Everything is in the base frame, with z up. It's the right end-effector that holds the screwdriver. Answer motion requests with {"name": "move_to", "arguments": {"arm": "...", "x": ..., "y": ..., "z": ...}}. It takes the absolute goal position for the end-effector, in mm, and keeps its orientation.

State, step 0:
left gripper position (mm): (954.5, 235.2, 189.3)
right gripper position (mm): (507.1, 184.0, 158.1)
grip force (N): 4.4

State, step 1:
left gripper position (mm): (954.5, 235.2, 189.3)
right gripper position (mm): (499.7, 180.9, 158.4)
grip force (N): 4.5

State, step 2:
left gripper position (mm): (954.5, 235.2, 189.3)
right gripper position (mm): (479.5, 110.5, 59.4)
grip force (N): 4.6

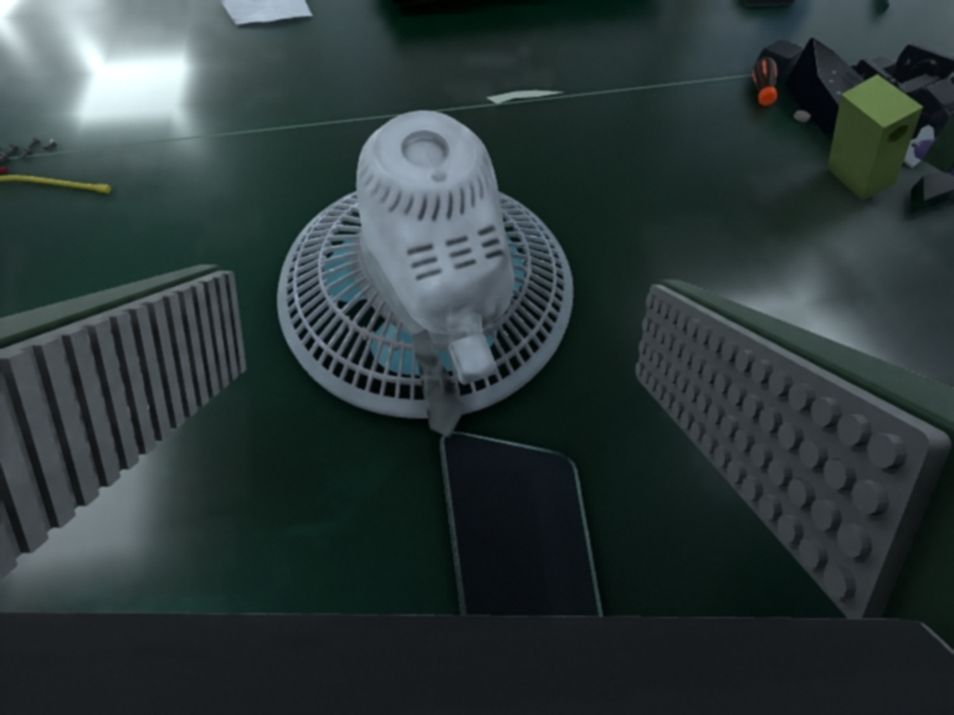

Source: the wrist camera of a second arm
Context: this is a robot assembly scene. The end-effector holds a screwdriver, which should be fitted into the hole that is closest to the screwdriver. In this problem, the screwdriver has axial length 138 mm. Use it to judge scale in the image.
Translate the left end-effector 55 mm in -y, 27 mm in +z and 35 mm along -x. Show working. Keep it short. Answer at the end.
Now at (954.5, 235.2, 189.3)
Move by (-35.0, -55.0, 27.0)
x: 954.5 - 35.0 = 919.5
y: 235.2 - 55.0 = 180.2
z: 189.3 + 27.0 = 216.3
Answer: {"name": "move_to", "arguments": {"arm": "left", "x": 919.5, "y": 180.2, "z": 216.3}}
